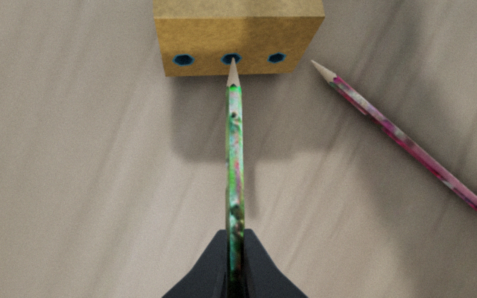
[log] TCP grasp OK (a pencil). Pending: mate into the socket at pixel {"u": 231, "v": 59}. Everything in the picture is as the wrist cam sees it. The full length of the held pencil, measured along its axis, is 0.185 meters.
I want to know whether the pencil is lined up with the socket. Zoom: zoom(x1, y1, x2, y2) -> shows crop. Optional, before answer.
zoom(170, 10, 290, 130)
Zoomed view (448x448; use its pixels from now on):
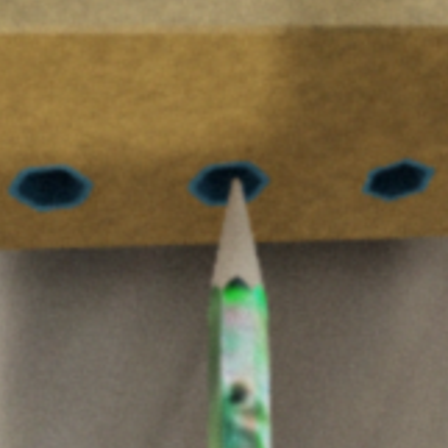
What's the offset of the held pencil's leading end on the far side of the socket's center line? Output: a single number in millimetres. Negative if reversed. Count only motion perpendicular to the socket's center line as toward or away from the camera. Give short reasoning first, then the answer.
Leading end at (236, 181), socket at (228, 184)
Gap along the axis ≈ 5.3 mm
Pushed straight in, it lands at (231, 146)
Its miss has a component of 37.1 px towards the camera
Scale that way ≈ 4.02 px/mm
Offset = 37.1 / 4.02 = 9.2 mm
Final answer: -9.2
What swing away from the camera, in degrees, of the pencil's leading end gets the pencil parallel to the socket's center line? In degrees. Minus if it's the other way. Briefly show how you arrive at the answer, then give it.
Leading end at (236, 181)
30 mm back along its center line: (238, 373)
If it were straight, that would be at (260, 387)
The difference has a component of 13.6 px towards the camera
At about 2.98 px/mm, that's 13.6 / 2.98 = 4.6 mm
Its tail end leans asin(4.6 / 30) = 9° that way, so its leading end points away from the camera
Final answer: -9
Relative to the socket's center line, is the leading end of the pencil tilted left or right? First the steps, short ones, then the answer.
Leading end at (236, 181)
30 mm back along its center line: (238, 373)
If it were straight, that would be at (260, 387)
The difference has a component of 20.0 px left
At about 7.93 px/mm, that's 20.0 / 7.93 = 2.5 mm
Its tail end leans asin(2.5 / 30) = 5° that way, so its leading end points right
Final answer: right
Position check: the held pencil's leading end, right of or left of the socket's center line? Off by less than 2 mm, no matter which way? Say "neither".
neither
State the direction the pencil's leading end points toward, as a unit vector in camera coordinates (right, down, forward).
[-0.02, -0.92, 0.40]
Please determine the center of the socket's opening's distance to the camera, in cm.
16.8 cm
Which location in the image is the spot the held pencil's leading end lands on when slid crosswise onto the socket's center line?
(232, 217)
